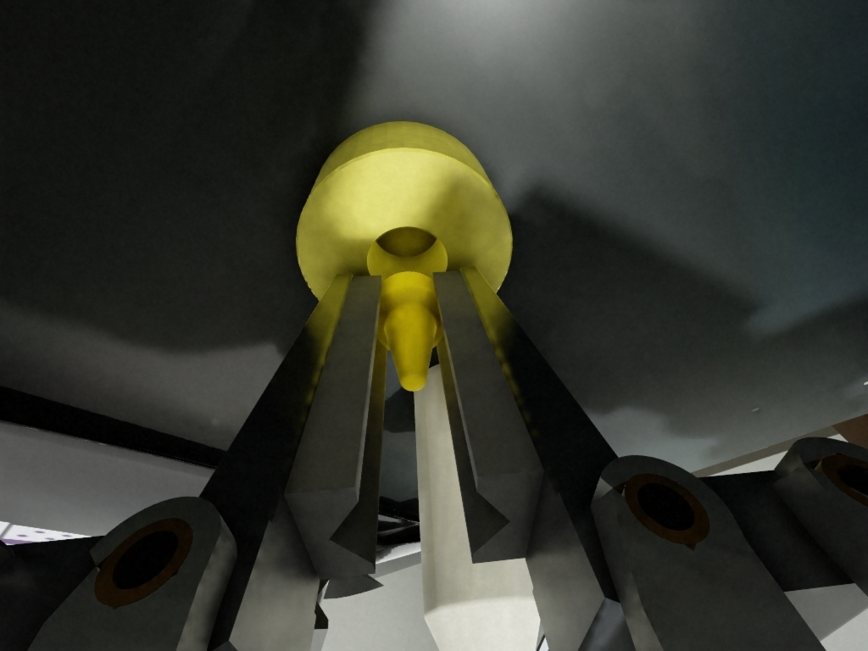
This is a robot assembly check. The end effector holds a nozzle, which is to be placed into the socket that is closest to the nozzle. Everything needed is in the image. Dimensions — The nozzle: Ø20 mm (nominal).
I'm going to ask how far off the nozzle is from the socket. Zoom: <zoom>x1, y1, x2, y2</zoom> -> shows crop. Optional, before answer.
<zoom>230, 180, 560, 510</zoom>
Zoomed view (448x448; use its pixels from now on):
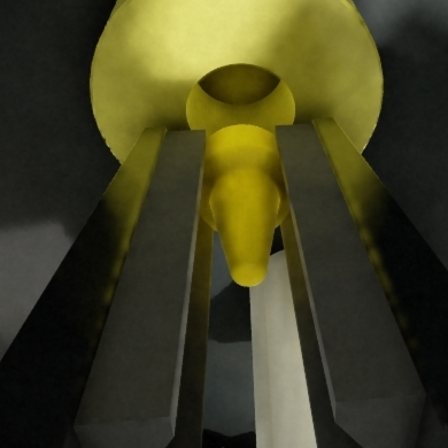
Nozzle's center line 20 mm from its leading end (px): (245, 221)
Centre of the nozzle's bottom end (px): (243, 168)
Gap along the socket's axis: 2 mm
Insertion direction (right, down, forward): [-0.09, -0.68, 0.73]
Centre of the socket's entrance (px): (241, 114)
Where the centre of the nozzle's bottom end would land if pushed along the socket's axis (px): (242, 161)
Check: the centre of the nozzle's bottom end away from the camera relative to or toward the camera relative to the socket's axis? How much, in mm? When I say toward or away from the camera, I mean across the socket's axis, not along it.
12 mm away
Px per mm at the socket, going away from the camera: 4.4
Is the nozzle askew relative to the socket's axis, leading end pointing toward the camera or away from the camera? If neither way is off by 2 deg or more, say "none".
Away
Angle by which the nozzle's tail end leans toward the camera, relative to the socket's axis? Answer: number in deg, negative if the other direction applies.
+12
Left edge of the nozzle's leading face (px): (194, 170)
